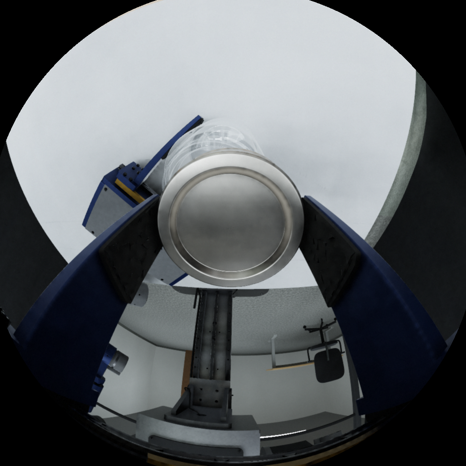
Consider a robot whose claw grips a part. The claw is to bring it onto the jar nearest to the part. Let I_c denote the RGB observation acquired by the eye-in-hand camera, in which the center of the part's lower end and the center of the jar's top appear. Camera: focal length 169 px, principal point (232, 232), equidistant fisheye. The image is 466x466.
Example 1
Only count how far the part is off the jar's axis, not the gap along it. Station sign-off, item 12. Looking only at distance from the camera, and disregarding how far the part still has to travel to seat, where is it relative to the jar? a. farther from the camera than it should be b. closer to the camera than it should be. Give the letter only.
a
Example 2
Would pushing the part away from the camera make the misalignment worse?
Yes
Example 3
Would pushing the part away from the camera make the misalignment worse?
Yes
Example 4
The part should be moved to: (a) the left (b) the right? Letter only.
a
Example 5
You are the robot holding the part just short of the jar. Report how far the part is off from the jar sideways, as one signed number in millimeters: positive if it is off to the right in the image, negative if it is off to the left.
+13.6 mm
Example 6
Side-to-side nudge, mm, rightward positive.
-13.6 mm
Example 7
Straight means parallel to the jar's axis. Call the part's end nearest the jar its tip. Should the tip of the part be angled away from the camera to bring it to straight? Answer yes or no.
no
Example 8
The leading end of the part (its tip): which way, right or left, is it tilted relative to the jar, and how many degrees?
Right, 1.8°
